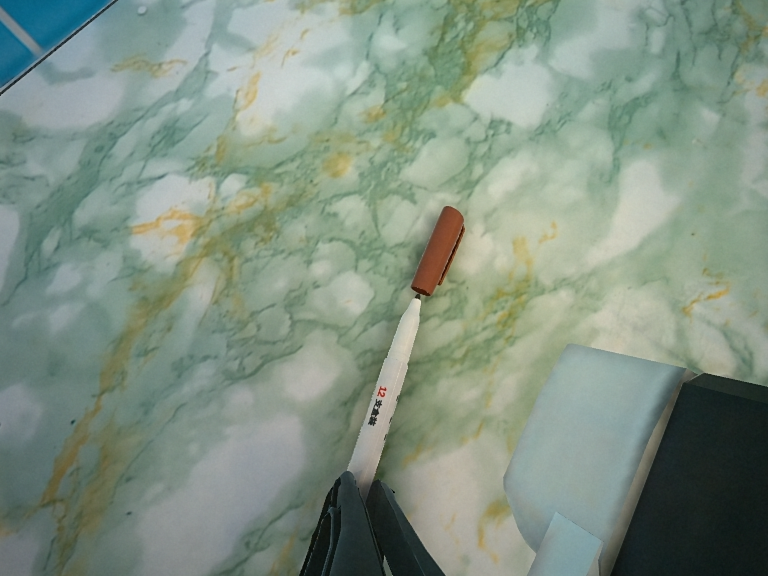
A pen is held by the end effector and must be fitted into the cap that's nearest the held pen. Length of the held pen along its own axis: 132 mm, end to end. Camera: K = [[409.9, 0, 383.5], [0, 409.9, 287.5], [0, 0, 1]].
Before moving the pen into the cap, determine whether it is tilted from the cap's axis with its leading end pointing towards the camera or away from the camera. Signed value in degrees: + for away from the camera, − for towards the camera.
11
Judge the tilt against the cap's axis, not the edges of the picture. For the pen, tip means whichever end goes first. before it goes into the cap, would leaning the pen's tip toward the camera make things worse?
no
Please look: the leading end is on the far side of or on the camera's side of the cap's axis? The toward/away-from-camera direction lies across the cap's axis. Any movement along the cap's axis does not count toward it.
Camera's side
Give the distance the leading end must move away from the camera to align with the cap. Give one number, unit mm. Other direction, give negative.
4.9
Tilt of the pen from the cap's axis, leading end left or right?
Left
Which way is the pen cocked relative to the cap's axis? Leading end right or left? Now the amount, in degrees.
5 degrees left
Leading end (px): [418, 293]
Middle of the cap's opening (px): [420, 291]
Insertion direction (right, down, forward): [0.40, -0.89, 0.21]
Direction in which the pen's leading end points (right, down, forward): [0.32, -0.86, 0.39]
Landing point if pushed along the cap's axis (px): [421, 288]
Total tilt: 12 degrees
